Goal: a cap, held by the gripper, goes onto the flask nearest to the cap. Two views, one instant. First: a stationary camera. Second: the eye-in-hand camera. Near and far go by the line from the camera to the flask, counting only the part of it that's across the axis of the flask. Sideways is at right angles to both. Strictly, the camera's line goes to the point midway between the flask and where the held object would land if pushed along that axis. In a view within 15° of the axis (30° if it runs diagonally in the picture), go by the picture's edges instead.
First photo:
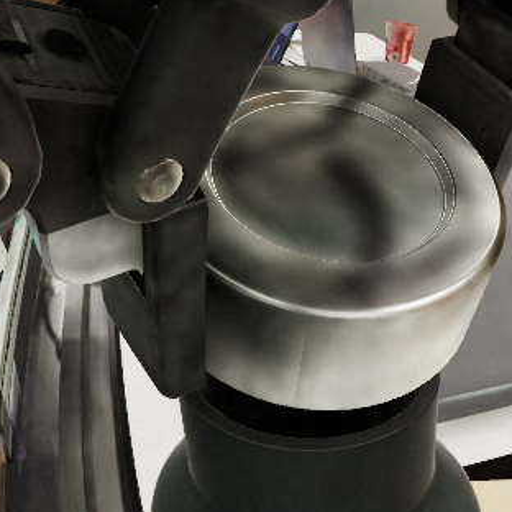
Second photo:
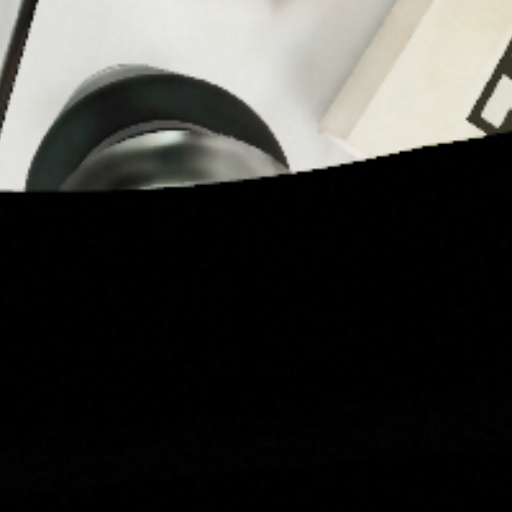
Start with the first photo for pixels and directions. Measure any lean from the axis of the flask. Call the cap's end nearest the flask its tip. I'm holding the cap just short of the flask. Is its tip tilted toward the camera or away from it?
Away from the camera.
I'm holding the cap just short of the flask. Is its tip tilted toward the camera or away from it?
Away from the camera.
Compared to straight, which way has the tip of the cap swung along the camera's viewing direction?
Away from the camera
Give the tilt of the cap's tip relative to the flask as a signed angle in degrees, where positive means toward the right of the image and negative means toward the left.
-7°
